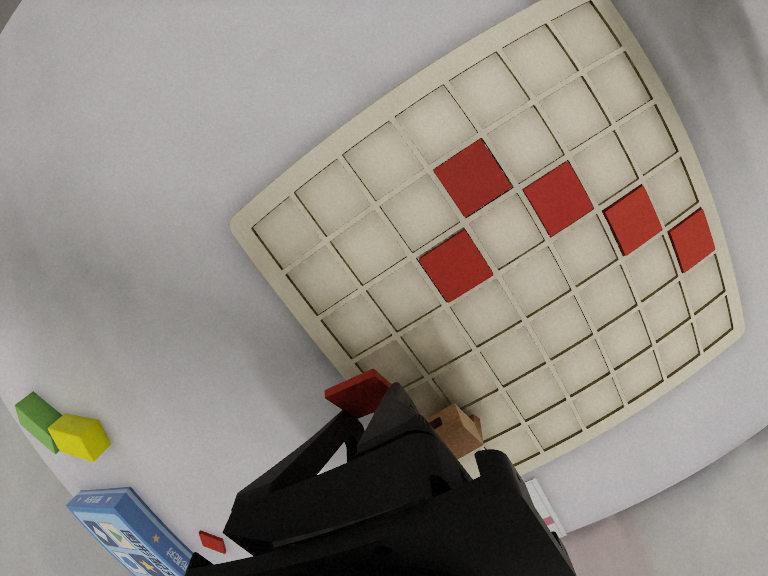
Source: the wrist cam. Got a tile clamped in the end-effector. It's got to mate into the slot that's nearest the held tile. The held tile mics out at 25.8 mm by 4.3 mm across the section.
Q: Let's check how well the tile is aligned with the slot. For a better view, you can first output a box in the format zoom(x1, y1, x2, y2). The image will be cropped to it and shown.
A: zoom(320, 340, 460, 480)
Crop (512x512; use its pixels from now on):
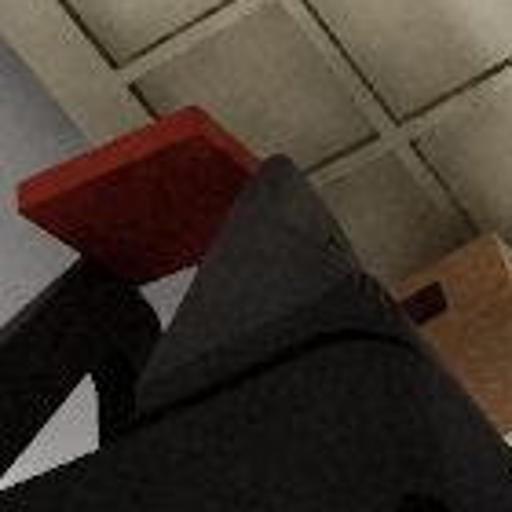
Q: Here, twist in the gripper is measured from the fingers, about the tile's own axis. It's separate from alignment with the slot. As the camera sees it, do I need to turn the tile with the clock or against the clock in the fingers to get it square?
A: against
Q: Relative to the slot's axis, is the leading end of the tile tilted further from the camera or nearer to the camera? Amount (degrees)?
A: Further, 9.0 degrees
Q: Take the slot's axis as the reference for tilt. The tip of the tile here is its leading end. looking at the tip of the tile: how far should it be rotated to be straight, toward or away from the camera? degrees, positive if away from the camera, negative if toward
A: -9.0°
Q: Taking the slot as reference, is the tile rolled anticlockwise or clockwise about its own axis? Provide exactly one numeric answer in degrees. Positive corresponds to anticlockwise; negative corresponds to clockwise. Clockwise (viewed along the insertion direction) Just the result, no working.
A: -6.9
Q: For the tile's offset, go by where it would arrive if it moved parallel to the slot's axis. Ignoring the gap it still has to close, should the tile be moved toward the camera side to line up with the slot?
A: Yes
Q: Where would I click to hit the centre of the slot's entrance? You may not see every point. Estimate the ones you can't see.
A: [362, 341]
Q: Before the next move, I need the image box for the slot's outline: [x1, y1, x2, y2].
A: [279, 279, 448, 399]
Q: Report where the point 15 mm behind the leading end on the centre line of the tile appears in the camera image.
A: [153, 196]
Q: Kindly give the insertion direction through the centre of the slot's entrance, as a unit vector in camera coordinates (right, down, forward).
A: [0.57, 0.65, 0.50]
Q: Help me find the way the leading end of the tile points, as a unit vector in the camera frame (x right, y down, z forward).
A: [0.50, 0.59, 0.63]
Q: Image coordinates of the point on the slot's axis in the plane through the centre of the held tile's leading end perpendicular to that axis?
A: [246, 249]
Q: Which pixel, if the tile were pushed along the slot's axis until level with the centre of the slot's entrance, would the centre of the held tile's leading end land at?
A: [332, 333]
